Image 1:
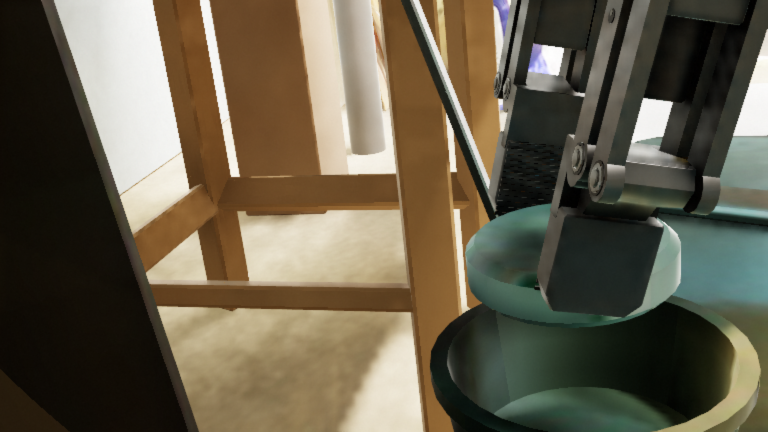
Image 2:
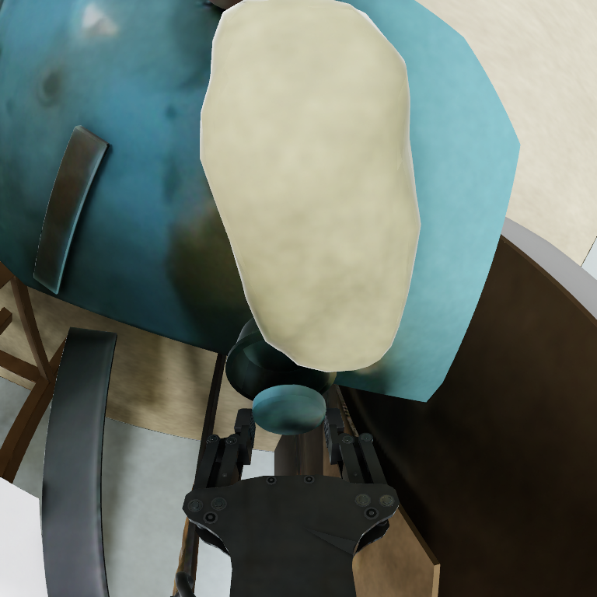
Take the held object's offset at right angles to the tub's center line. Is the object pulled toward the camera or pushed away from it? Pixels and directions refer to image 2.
pushed
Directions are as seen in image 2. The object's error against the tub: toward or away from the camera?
Away
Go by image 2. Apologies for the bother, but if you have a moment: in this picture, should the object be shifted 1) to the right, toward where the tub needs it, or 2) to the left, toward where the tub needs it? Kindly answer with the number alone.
2
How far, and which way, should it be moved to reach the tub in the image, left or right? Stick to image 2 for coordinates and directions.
5 mm left
